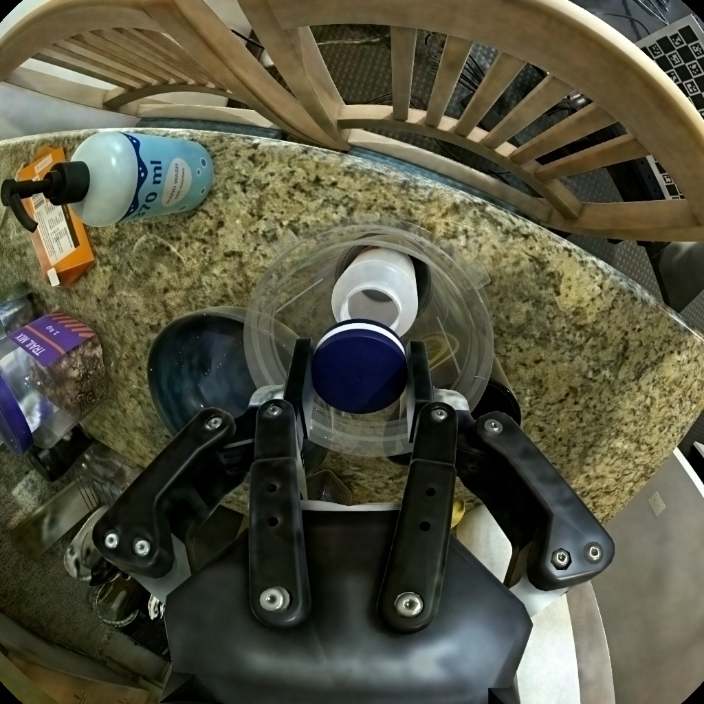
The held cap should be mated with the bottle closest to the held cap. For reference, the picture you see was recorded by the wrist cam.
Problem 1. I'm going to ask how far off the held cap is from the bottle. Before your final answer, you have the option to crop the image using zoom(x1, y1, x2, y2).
zoom(250, 230, 440, 420)
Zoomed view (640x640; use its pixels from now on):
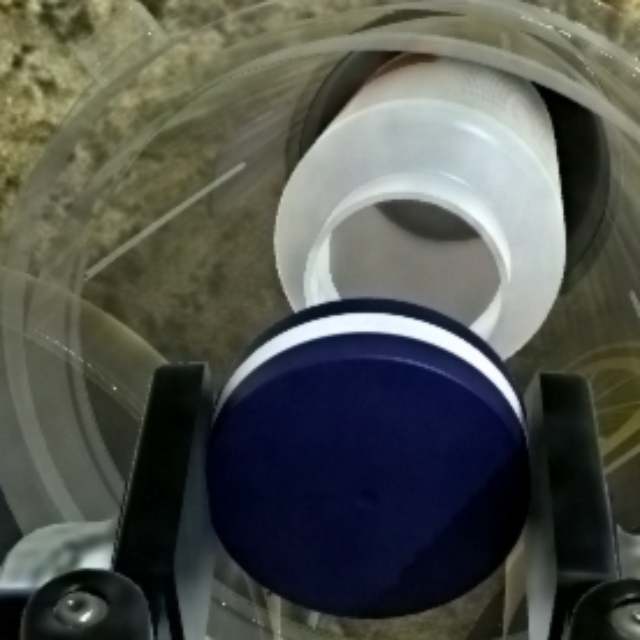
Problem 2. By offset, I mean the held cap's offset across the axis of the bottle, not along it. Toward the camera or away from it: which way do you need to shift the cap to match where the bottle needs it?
Toward
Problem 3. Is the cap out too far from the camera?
Yes
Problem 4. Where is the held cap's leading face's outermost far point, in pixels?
(333, 554)
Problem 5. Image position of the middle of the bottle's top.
(405, 291)
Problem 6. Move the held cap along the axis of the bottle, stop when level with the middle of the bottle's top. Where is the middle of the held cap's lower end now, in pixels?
(399, 335)
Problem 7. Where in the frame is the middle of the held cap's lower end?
(369, 437)
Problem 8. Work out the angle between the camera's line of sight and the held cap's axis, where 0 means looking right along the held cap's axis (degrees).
33
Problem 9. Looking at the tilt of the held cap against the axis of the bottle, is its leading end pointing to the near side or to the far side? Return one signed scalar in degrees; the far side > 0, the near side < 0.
-4
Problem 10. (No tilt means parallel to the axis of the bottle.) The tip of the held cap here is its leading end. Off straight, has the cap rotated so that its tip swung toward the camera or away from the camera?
Toward the camera
